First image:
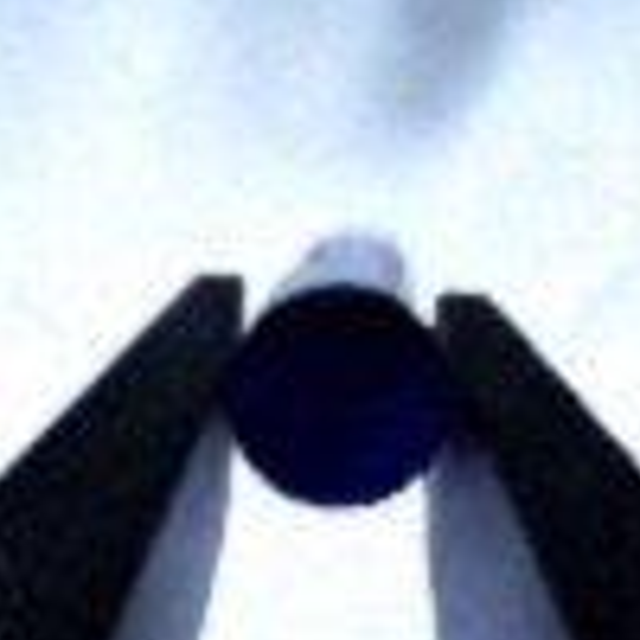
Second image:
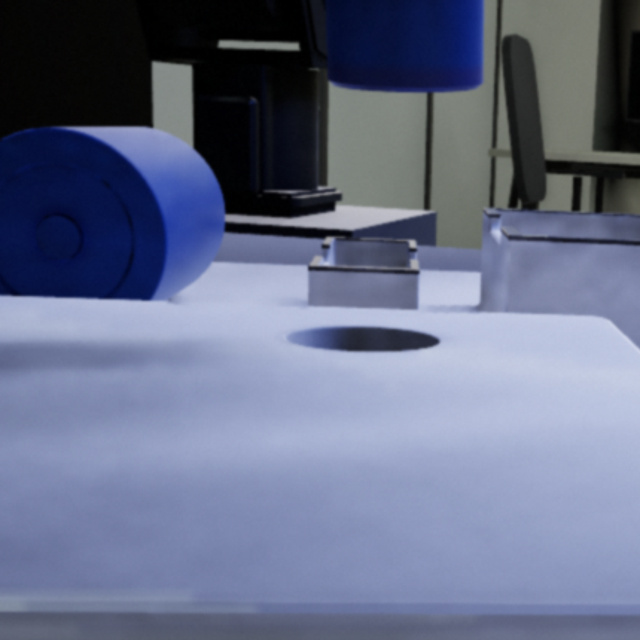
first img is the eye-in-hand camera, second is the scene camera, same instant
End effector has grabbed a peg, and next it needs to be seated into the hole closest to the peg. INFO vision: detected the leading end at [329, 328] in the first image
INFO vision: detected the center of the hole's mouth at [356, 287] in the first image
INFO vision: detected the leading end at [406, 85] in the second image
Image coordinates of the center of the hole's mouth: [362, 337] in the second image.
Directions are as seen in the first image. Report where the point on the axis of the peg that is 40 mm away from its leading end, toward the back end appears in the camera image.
[333, 377]
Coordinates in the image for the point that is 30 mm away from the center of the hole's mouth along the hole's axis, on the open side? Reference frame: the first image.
[380, 330]
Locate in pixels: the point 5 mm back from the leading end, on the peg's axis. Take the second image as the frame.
[405, 35]
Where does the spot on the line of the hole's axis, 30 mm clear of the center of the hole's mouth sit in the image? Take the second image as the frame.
[367, 57]
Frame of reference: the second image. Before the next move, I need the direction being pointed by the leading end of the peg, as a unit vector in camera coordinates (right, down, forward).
[-0.03, 0.94, 0.34]
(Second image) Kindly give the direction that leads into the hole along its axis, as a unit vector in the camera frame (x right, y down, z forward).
[-0.05, 0.97, 0.23]
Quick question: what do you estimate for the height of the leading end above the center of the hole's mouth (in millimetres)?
27 mm
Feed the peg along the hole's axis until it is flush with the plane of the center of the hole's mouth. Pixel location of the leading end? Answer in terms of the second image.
[399, 344]
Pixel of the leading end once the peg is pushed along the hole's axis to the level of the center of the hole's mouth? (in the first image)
[316, 289]
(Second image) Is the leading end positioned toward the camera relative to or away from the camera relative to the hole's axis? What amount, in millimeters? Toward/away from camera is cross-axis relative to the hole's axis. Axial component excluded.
Toward, 4 mm
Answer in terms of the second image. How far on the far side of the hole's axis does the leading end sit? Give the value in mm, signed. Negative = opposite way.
-4
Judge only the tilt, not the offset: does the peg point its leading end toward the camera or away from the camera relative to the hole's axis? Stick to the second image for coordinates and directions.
Away
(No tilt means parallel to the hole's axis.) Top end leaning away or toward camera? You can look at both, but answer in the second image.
toward
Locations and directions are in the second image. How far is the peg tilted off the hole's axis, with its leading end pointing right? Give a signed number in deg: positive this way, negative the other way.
+2
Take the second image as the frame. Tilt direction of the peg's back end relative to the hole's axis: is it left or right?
Left
